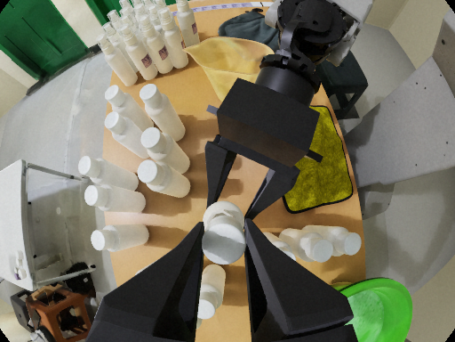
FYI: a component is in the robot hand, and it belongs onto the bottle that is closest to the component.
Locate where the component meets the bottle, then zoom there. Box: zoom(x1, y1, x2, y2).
zoom(170, 180, 270, 280)
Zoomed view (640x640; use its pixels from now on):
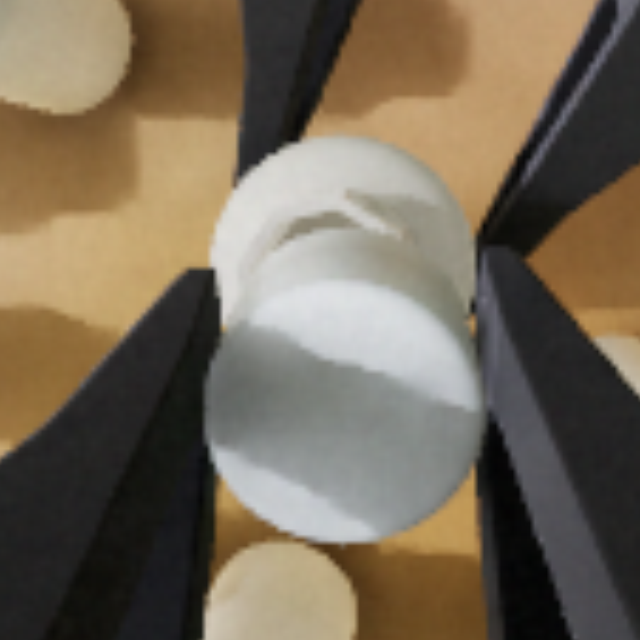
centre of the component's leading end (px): (349, 344)
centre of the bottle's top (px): (324, 284)
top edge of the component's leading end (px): (348, 226)
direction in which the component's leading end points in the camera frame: [0.00, 0.03, 1.00]
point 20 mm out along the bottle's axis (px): (309, 299)
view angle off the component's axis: 16.9 deg
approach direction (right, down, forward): [0.04, 0.21, 0.98]
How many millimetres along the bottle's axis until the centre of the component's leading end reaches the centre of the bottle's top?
Hard to tell when looking along the axis: roughly 2 to 17 mm. A side view would settle it.
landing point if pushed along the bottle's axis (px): (353, 334)
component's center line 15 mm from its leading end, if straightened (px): (340, 364)
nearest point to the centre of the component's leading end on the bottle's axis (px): (318, 290)
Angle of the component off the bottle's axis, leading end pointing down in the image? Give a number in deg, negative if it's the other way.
-10.0
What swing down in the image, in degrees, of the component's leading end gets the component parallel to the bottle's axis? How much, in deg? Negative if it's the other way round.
10.0
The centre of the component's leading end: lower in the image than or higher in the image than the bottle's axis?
lower
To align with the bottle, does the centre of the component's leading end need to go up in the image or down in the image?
up
